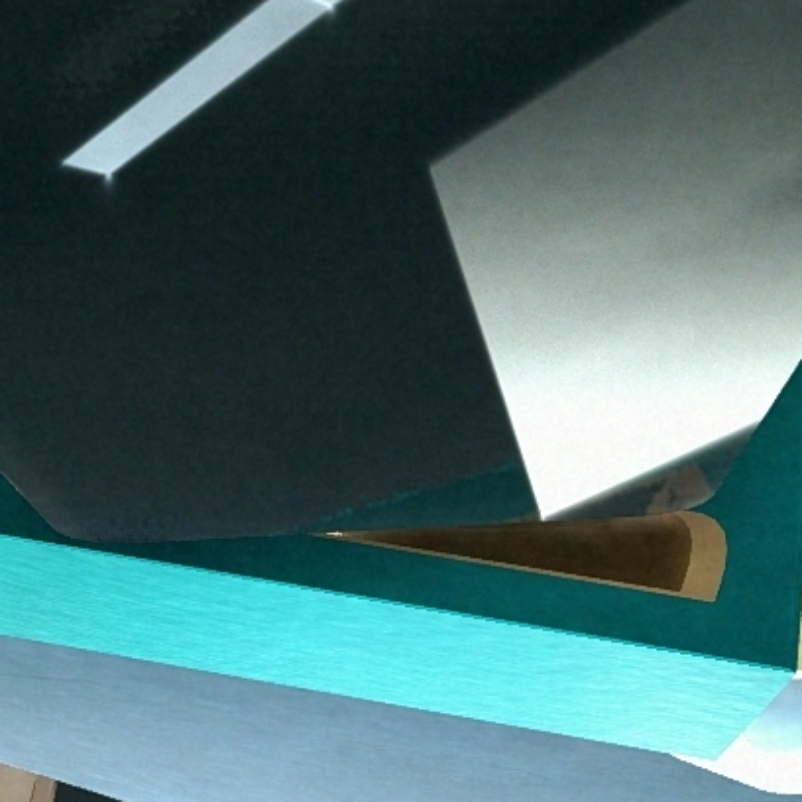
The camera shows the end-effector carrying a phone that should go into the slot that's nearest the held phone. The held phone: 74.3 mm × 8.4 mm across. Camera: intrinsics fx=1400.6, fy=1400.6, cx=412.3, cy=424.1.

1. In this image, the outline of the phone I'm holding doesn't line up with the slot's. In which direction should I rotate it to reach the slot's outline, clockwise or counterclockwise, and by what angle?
Clockwise, 13°.
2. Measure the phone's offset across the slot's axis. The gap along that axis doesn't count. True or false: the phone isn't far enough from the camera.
True
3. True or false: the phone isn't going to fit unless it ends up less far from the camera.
False
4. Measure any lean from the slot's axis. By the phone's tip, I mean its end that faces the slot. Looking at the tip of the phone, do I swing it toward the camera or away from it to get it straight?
Toward
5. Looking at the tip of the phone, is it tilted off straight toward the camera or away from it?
Away
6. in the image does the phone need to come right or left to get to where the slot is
left
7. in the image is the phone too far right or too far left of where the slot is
too far right
